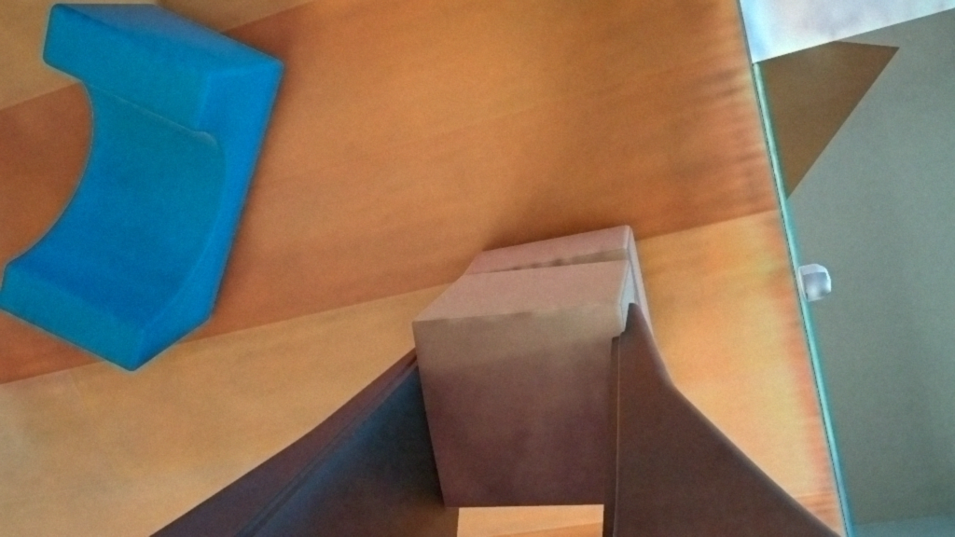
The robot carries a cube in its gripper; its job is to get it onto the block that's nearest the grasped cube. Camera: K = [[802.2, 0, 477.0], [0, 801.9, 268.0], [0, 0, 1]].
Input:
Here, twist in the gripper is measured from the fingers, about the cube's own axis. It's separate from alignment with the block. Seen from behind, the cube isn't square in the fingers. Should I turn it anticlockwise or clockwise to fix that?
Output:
anticlockwise
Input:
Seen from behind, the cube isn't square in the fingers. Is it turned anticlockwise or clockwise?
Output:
clockwise
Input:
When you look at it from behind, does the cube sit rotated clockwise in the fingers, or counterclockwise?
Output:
clockwise
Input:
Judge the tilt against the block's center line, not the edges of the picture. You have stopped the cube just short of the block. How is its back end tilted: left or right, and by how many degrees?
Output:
Left, 2°
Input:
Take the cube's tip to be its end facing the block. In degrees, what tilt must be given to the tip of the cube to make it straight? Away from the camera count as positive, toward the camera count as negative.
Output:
-5°
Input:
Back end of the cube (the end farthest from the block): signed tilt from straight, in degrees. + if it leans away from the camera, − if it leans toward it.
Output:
-5°
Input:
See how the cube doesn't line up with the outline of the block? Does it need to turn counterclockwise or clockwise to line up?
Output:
counterclockwise
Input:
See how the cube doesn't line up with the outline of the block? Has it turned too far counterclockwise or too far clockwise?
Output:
clockwise
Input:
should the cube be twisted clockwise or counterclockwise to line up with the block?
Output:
counterclockwise
